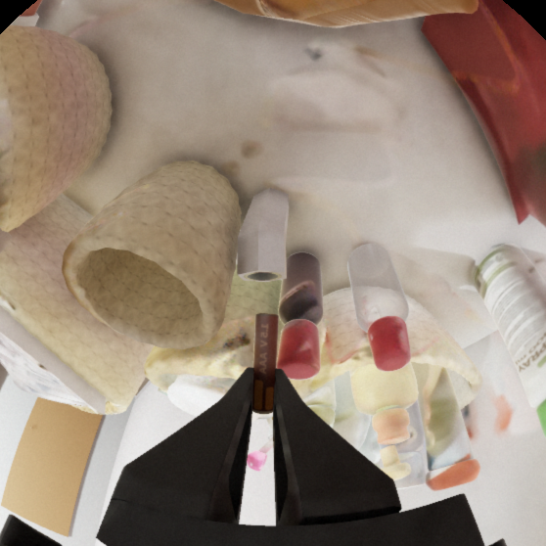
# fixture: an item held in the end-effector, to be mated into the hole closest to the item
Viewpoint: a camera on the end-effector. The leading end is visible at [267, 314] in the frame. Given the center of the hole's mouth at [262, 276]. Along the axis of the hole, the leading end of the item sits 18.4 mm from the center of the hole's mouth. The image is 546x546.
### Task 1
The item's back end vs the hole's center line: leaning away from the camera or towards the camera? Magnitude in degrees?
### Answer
1° away
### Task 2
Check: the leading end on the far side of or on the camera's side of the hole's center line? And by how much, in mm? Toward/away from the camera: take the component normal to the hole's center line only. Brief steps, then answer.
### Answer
Leading end at [267, 314], hole at [262, 276]
Gap along the axis ≈ 18.4 mm
Pushed straight in, it lands at [266, 273]
Its miss has a component of 3.4 px towards the camera
Scale that way ≈ 0.51 px/mm
Offset = 3.4 / 0.51 = 6.7 mm
So: 6.7 mm to the camera's side
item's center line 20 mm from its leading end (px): [265, 359]
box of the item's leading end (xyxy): [255, 313, 278, 315]
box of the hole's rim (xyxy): [247, 272, 278, 280]
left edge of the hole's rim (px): [247, 276]
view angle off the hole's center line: 77°
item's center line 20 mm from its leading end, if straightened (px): [267, 360]
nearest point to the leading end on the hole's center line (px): [263, 315]
